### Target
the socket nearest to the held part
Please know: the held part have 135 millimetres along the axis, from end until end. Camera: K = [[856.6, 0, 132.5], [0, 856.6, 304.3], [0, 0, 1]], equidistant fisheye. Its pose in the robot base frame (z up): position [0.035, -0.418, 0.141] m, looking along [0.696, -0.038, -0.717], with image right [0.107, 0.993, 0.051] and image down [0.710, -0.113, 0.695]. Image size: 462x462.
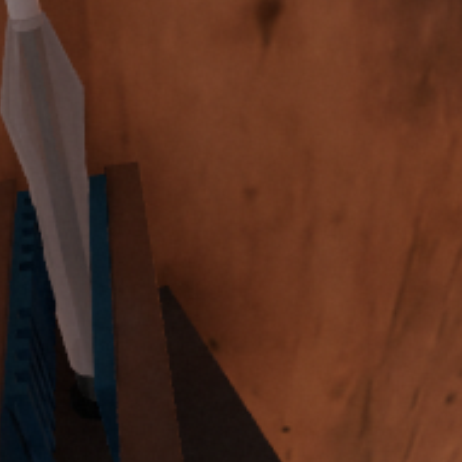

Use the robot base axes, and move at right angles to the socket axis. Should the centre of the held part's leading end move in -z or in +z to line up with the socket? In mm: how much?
0 mm
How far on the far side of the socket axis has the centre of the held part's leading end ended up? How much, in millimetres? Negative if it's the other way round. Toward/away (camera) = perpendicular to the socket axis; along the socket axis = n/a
0
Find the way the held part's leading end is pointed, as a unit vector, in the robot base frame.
[0.99, 0.02, 0.11]
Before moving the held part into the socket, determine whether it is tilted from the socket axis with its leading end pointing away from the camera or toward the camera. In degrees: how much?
Toward, 6 degrees
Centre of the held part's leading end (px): x=101, y=386
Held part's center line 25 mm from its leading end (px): x=80, y=287
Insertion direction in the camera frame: [0.11, 0.71, 0.70]
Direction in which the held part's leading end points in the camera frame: [0.13, 0.78, 0.62]
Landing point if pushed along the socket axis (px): x=103, y=395
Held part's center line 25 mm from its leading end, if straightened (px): x=82, y=296
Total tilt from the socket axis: 6 degrees
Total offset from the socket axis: 1 mm
